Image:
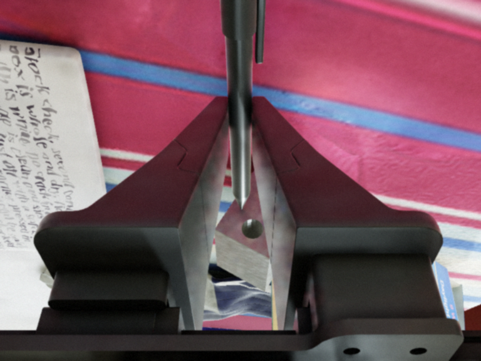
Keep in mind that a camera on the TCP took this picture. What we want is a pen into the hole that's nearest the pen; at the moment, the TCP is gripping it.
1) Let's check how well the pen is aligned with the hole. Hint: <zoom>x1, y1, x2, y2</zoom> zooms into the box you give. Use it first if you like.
<zoom>180, 160, 280, 260</zoom>
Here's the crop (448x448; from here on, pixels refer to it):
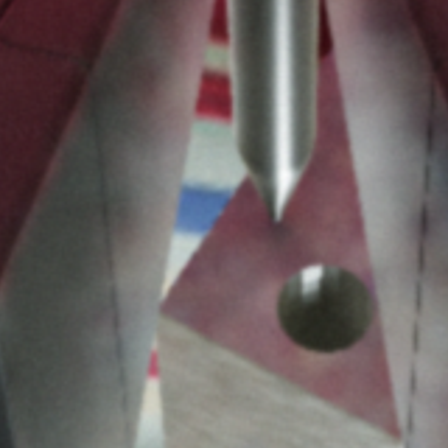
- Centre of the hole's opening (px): (325, 308)
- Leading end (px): (276, 218)
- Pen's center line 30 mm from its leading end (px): (273, 52)
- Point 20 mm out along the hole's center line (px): (331, 205)
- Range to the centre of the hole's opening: 21.2 cm
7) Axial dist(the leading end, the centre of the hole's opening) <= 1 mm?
Yes
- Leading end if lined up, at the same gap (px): (325, 306)
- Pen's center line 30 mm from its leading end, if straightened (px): (279, 47)
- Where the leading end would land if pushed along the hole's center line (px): (276, 220)
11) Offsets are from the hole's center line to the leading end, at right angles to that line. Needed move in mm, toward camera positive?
9 mm
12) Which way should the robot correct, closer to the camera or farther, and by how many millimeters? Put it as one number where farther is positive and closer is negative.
-9 mm
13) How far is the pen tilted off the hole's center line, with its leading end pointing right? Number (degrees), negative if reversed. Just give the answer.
1
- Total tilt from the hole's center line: 1°
